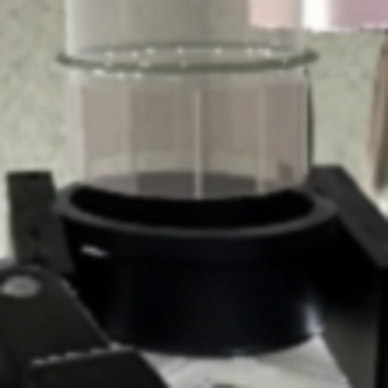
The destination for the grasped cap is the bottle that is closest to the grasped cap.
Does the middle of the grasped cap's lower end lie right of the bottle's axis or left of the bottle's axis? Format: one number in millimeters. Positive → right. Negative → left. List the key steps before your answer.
Leading end at (189, 198), bottle at (186, 170)
Gap along the axis ≈ 3.1 mm
Pushed straight on, it lands at (188, 177)
Its miss has a component of 2.6 px right
Scale that way ≈ 6.81 px/mm
Offset = 2.6 / 6.81 = 0.4 mm
Final answer: 0.4

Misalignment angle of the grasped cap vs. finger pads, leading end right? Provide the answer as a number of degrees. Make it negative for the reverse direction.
0

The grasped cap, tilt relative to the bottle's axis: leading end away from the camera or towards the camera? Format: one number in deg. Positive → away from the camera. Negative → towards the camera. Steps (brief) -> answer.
Leading end at (189, 198)
10 mm back along its center line: (189, 264)
If it were straight, that would be at (190, 264)
The difference has a component of 0.1 px towards the camera
At about 2.03 px/mm, that's 0.1 / 2.03 = 0.0 mm
Its rear end leans asin(0.0 / 10) = 0° that way
Final answer: 0
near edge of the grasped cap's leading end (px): (189, 236)
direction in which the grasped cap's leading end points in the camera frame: [-0.02, -1.00, -0.09]
